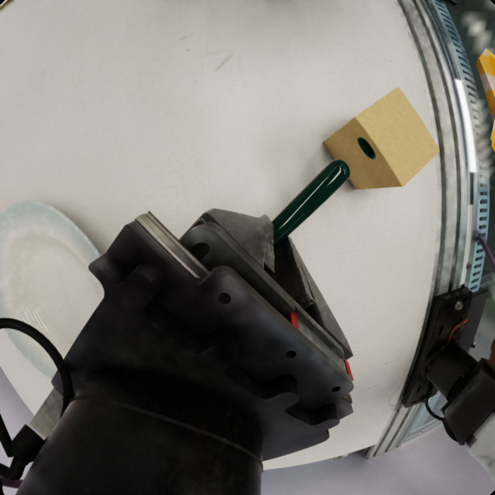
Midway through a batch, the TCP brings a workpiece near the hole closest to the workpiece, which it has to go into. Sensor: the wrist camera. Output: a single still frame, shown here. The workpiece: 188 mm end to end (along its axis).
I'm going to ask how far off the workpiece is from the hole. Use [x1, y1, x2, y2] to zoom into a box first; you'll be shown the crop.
[250, 90, 400, 240]
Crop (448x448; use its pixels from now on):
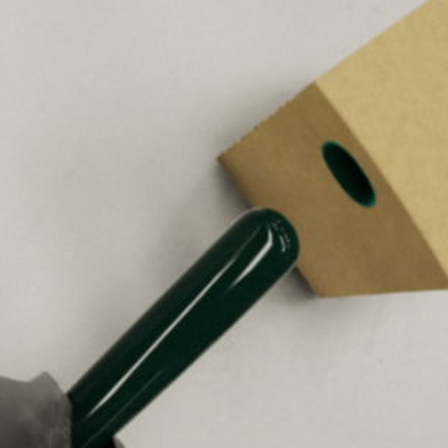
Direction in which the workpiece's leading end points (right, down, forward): [0.71, -0.69, -0.15]
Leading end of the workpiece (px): (286, 222)
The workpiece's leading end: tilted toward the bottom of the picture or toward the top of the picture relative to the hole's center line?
Up
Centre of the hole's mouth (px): (348, 174)
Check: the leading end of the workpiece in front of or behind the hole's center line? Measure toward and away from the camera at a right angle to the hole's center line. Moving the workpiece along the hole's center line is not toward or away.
In front
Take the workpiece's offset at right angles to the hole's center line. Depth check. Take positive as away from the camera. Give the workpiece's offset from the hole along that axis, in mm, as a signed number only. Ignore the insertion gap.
-3
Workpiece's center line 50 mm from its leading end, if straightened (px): (91, 379)
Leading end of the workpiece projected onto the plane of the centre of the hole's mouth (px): (352, 168)
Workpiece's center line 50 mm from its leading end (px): (106, 397)
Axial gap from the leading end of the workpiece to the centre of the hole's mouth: 20 mm
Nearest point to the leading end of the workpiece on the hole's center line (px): (282, 227)
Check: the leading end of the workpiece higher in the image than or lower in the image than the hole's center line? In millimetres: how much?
0 mm
